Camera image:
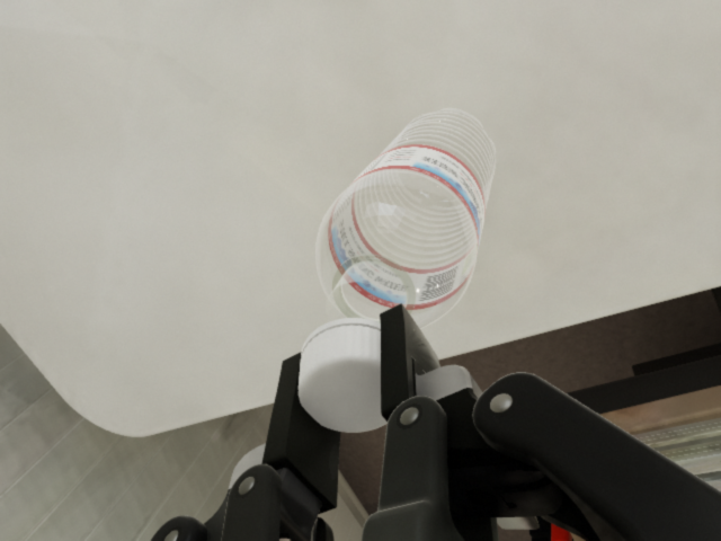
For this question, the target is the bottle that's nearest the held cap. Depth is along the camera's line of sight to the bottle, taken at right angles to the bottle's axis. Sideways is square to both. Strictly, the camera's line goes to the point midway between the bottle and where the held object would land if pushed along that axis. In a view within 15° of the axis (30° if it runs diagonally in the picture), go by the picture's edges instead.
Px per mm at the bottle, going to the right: 2.9
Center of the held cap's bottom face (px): (352, 357)
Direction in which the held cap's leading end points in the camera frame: [-0.02, -0.55, 0.83]

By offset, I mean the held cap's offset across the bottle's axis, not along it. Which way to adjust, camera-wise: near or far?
Far.

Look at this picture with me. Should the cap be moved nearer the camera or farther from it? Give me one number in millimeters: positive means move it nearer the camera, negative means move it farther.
-5 mm

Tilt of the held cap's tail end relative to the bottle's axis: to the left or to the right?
Right

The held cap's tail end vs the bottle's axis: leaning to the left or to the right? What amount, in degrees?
Right, 18°
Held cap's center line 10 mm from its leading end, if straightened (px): (341, 380)
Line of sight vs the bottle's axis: 34°
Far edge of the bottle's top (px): (356, 325)

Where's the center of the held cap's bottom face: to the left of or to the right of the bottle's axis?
Right

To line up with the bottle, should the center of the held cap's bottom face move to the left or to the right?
Left
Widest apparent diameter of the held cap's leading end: 103 px
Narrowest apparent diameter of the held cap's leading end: 75 px
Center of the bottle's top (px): (372, 294)
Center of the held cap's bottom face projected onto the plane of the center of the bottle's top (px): (387, 288)
